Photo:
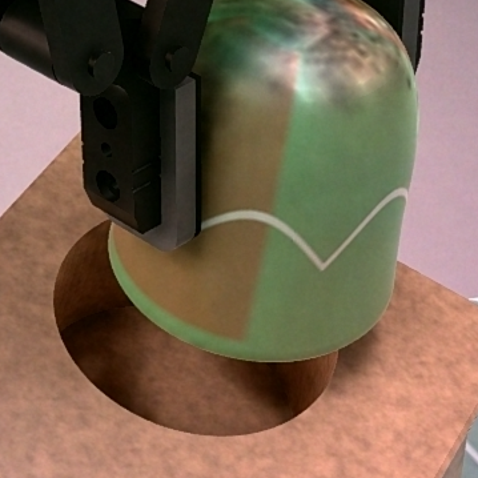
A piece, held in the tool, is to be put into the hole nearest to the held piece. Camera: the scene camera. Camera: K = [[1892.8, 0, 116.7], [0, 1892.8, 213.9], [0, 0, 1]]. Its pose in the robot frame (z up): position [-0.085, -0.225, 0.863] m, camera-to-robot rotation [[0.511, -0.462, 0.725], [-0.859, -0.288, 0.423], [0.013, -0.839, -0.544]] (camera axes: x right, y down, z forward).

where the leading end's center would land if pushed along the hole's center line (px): [240, 286]
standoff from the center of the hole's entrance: 0.90 cm
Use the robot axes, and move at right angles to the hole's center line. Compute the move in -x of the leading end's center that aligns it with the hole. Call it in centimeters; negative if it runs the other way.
1.32
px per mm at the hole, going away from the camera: 3.6
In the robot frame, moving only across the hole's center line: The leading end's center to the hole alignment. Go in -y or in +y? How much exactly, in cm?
+y, 0.32 cm
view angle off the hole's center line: 41°
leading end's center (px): [250, 259]
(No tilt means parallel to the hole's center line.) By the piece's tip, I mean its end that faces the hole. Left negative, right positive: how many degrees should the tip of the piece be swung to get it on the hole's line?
-7°
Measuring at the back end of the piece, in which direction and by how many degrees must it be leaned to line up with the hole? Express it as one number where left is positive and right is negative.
-7°
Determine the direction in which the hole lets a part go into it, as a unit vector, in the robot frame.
[0.12, 0.28, -0.95]
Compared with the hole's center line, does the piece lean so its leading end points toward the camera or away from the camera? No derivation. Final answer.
toward
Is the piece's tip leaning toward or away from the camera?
It's leaning toward the camera.
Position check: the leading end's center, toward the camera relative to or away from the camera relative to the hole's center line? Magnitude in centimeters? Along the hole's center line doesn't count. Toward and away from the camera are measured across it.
away, 1.20 cm
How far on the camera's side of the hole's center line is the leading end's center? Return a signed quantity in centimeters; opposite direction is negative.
-1.20
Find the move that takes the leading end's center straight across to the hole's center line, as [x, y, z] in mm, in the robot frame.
[-13.2, 3.2, -0.7]
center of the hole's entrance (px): [197, 315]
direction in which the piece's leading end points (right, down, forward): [-0.10, 0.74, 0.67]
